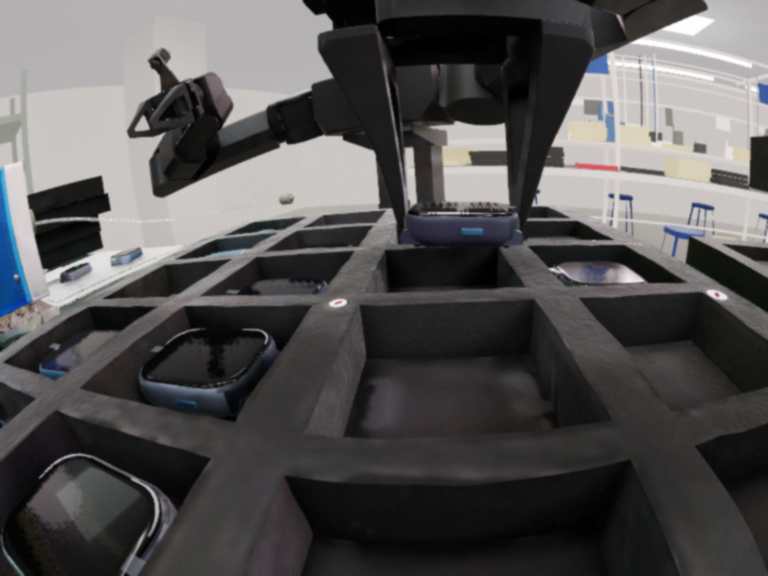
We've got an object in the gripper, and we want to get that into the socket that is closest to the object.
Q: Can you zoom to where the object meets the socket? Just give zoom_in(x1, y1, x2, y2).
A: zoom_in(280, 100, 660, 480)
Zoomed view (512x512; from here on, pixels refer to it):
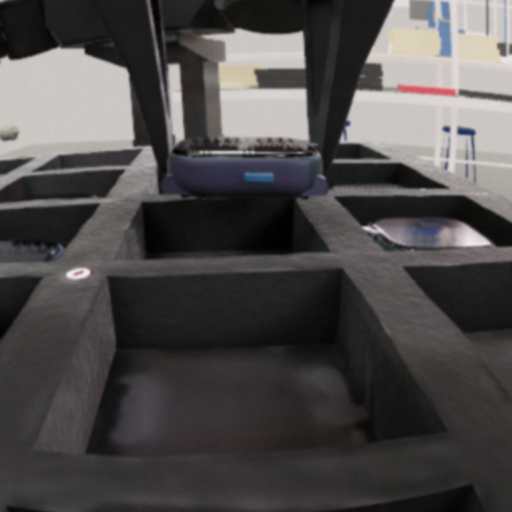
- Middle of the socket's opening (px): (220, 223)
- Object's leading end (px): (244, 189)
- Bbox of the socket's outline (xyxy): [111, 197, 333, 261]
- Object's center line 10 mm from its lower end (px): (244, 157)
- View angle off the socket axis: 72°
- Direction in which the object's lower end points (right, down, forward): [0.06, 0.93, 0.37]
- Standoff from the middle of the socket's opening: 10.5 mm
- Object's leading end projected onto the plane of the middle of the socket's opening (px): (244, 221)
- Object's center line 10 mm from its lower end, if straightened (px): (243, 157)
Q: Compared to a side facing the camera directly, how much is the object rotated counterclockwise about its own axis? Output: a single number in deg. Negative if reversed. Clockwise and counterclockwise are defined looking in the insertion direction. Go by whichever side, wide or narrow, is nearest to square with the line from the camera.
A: +1
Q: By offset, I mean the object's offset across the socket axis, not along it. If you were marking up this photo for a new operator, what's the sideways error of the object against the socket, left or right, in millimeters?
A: Right, 7.9 mm
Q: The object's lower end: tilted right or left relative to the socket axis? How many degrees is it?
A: Left, 1°
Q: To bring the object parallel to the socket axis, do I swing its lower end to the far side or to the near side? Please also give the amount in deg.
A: 0°
